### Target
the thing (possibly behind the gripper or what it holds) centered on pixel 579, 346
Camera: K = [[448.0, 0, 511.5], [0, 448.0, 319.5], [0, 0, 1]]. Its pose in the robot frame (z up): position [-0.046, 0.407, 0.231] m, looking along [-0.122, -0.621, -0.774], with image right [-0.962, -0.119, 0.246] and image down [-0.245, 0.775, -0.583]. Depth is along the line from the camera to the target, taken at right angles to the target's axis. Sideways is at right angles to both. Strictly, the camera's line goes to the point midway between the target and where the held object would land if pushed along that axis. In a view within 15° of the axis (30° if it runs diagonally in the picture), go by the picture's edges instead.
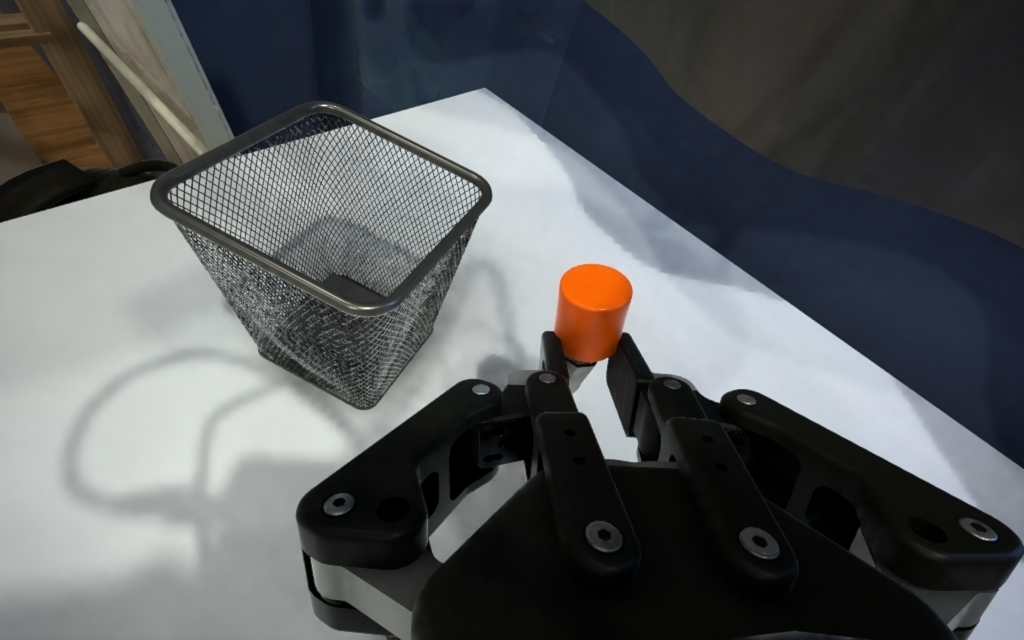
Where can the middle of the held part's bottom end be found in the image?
(585,338)

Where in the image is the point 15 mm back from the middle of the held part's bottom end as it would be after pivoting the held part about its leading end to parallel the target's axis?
(601,314)

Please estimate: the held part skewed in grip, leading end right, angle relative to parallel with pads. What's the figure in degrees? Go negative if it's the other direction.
1

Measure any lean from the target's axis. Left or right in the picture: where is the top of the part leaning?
Left

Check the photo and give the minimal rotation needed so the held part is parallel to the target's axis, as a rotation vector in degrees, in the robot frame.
[-6, -14, 0]

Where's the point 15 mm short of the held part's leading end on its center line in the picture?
(591,309)

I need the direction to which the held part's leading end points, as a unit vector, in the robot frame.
[-0.24, 0.11, -0.96]

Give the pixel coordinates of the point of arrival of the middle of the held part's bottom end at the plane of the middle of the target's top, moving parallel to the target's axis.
(579,347)

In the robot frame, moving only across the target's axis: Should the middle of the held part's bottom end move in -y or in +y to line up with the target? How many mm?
0 mm

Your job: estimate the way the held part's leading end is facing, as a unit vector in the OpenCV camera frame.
[-0.02, 0.71, 0.71]

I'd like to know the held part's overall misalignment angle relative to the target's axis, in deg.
15°
